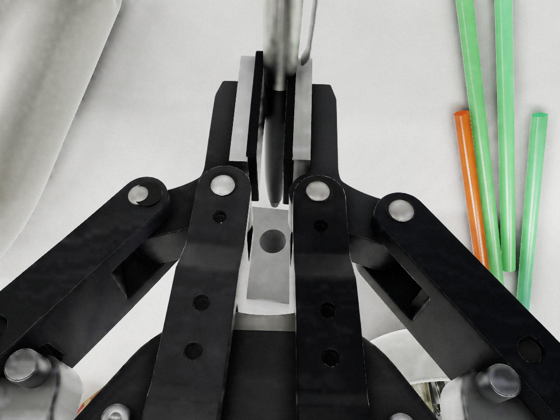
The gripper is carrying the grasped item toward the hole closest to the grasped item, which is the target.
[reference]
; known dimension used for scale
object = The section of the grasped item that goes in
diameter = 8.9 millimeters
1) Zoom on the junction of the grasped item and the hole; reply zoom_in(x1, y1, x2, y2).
zoom_in(210, 160, 340, 290)
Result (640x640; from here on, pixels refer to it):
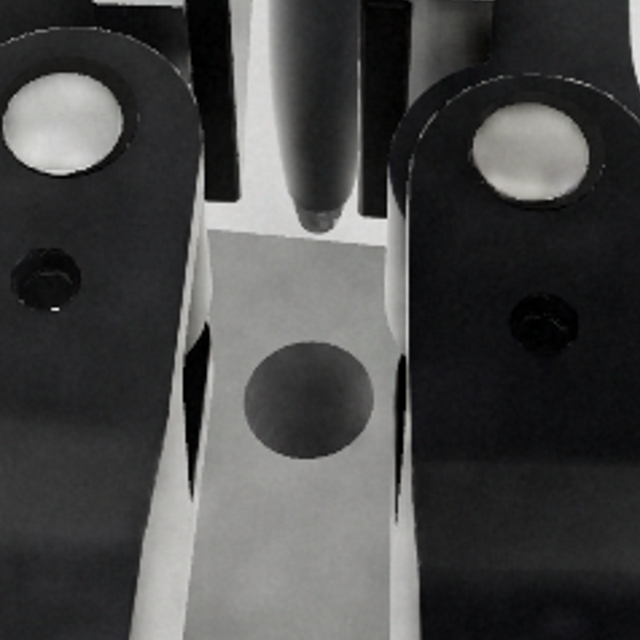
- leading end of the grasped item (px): (318, 219)
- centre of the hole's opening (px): (308, 399)
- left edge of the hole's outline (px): (243, 410)
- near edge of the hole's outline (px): (318, 458)
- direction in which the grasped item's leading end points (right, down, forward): [-0.03, 0.45, 0.89]
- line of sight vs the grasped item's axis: 27°
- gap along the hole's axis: 22 mm
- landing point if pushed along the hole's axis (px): (337, 339)
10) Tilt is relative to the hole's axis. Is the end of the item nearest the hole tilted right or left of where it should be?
left
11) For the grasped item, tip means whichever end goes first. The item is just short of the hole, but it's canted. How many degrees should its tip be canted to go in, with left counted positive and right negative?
-5°
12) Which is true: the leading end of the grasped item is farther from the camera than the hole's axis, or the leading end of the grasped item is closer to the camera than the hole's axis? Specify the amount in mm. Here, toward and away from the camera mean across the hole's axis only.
farther, 6 mm
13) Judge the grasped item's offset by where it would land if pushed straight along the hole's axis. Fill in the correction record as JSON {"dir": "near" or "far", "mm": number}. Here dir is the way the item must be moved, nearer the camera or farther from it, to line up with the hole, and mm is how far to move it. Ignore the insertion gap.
{"dir": "near", "mm": 6}
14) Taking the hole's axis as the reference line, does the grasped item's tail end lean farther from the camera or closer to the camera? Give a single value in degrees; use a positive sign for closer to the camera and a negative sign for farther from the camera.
5
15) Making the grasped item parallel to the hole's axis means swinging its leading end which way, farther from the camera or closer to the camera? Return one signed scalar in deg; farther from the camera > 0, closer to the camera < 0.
-5
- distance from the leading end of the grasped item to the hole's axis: 7 mm
